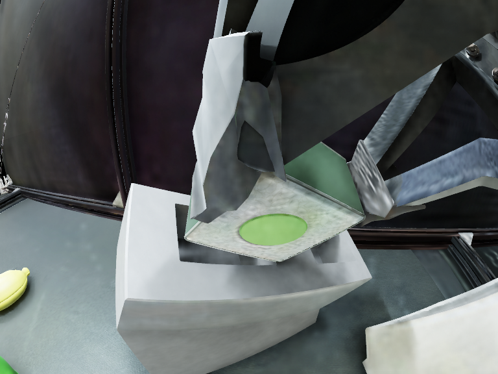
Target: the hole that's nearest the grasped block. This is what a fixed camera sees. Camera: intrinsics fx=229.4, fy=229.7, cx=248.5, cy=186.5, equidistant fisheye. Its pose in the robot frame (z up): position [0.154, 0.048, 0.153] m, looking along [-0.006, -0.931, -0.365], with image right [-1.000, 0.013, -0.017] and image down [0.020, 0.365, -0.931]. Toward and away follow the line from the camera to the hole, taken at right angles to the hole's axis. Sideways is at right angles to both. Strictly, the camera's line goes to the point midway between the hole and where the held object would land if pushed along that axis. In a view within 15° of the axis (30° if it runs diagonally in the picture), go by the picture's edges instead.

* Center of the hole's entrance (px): (227, 236)
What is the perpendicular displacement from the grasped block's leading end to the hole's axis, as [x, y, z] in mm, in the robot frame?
[-0.5, -0.6, -0.1]
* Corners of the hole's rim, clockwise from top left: (174, 202), (260, 217), (277, 265), (179, 261)
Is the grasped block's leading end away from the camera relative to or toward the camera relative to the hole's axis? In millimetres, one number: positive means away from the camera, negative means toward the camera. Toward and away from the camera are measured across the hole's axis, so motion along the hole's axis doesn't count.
-0.8
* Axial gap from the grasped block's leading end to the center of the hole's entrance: 8.0 mm
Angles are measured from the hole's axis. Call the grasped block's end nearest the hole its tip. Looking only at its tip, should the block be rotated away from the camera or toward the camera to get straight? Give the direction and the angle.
Toward the camera, 8°
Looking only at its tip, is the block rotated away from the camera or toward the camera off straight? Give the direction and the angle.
Away from the camera, 8°
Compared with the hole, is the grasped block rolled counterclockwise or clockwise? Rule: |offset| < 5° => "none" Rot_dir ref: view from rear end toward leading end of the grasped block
Clockwise
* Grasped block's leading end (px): (236, 224)
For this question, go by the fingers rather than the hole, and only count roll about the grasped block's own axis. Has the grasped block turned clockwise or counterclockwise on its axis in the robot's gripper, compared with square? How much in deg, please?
9° clockwise
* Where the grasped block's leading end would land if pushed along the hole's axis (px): (225, 236)
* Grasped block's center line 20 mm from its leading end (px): (272, 196)
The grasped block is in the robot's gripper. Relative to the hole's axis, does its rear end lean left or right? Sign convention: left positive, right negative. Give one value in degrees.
-9
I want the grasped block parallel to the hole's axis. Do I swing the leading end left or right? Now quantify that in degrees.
9° right
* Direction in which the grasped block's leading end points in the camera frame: [-0.57, 0.51, 0.65]
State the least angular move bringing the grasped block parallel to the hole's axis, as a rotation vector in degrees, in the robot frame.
[9, 5, 4]
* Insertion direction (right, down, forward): [-0.52, 0.67, 0.53]
